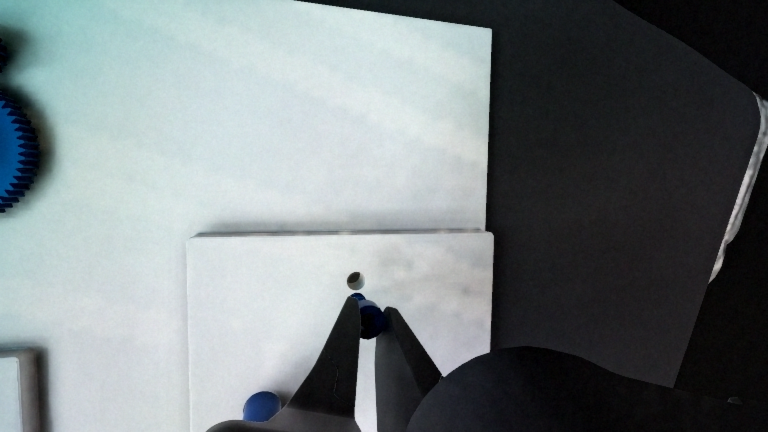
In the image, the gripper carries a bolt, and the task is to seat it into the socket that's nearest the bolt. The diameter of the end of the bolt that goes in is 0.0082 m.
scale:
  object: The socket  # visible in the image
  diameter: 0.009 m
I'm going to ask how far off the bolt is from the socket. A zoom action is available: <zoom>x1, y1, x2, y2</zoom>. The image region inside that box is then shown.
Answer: <zoom>310, 230, 410, 330</zoom>
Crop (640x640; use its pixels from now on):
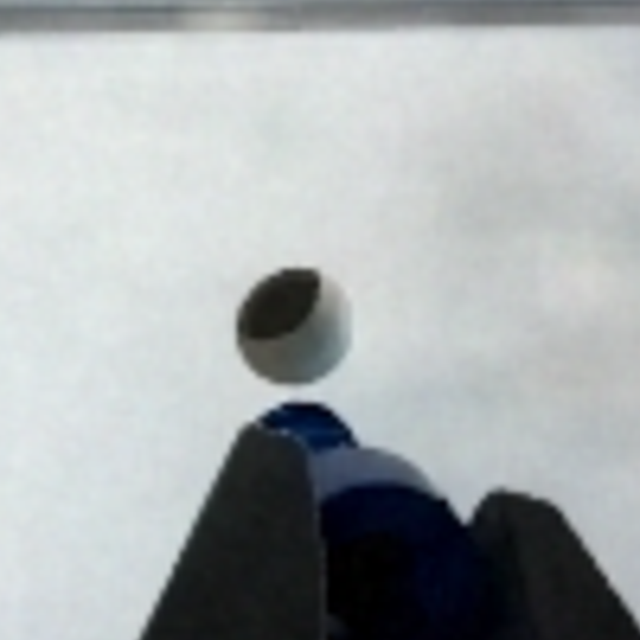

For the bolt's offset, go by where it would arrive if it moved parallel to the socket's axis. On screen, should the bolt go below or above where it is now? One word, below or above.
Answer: above

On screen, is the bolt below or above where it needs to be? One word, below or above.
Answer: below

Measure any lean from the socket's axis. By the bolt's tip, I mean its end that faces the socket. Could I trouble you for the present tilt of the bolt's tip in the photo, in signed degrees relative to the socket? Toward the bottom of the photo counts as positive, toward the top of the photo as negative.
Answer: +2°

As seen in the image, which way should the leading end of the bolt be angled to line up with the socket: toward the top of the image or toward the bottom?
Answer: top
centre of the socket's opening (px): (296, 327)
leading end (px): (295, 457)
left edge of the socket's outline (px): (237, 331)
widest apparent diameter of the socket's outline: 120 px
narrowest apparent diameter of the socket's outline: 112 px
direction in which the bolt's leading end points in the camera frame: [-0.23, -0.04, 0.97]
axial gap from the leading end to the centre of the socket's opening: 17.1 mm
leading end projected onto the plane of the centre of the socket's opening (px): (254, 391)
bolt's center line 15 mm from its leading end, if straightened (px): (338, 527)
